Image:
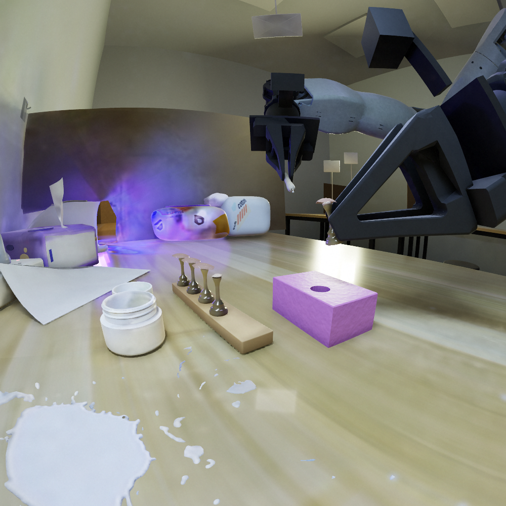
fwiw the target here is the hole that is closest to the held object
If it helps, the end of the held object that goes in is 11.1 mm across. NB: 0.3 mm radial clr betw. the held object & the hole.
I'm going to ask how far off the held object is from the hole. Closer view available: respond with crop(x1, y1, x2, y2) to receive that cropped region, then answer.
crop(250, 160, 400, 310)
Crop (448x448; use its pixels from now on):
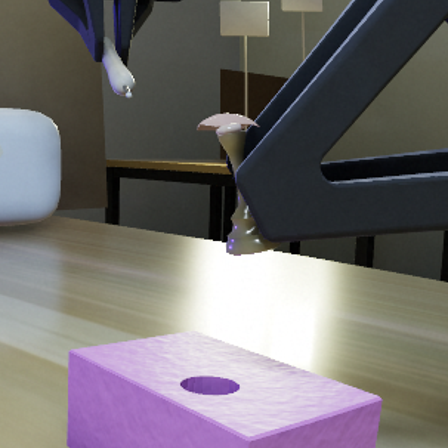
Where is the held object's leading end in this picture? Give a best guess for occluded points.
[254, 248]
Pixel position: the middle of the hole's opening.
[210, 385]
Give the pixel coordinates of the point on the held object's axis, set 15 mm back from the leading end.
[239, 172]
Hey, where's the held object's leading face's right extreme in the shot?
[283, 243]
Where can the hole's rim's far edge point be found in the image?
[211, 376]
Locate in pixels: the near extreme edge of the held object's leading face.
[255, 254]
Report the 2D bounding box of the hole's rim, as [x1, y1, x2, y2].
[180, 375, 239, 395]
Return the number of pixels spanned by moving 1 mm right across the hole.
5.1
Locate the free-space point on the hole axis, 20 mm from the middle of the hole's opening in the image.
[216, 284]
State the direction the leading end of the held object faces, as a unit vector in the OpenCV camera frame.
[0.23, 0.96, 0.15]
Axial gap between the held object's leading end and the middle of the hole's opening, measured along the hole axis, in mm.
26.2 mm
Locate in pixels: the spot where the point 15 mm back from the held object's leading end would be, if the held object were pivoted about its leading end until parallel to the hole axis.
[257, 170]
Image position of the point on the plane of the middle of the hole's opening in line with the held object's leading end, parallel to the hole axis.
[246, 378]
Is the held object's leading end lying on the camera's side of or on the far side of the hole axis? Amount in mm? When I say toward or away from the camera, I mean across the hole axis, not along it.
5.6 mm to the far side
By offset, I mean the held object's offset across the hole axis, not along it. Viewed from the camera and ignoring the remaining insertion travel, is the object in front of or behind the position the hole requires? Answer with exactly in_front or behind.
behind
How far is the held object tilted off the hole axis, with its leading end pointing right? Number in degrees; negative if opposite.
13
